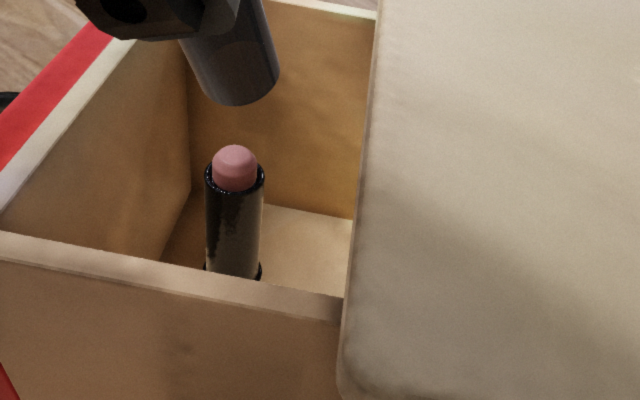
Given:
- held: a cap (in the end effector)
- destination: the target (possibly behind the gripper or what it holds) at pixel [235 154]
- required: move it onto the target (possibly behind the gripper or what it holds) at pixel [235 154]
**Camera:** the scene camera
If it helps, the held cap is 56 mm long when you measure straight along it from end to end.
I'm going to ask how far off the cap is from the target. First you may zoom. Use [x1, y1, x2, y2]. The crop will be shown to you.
[150, 0, 380, 230]
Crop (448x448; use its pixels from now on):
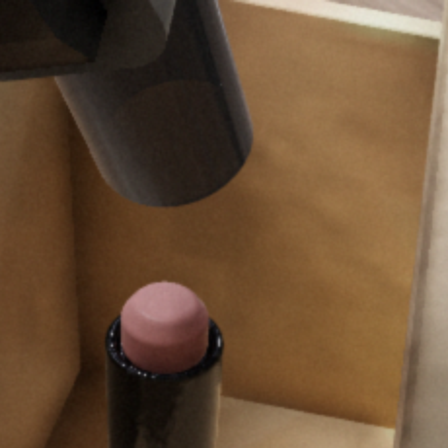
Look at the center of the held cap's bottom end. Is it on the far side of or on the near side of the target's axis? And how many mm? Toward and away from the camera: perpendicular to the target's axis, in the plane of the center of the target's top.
Far side, 1 mm
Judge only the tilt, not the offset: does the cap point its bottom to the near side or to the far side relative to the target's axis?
Far side
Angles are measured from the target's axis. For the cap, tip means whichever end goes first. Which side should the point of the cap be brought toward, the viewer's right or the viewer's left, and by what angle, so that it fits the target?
The viewer's left, 15°
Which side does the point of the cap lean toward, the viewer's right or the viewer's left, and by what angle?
The viewer's right, 15°
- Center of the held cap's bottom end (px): (174, 141)
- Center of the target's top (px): (166, 300)
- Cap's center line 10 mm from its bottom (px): (152, 83)
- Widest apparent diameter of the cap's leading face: 160 px
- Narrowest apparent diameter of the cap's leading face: 125 px
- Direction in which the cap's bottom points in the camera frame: [0.12, 0.42, 0.90]
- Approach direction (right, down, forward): [-0.13, 0.71, 0.69]
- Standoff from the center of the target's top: 24 mm
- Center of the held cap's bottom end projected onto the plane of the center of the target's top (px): (168, 297)
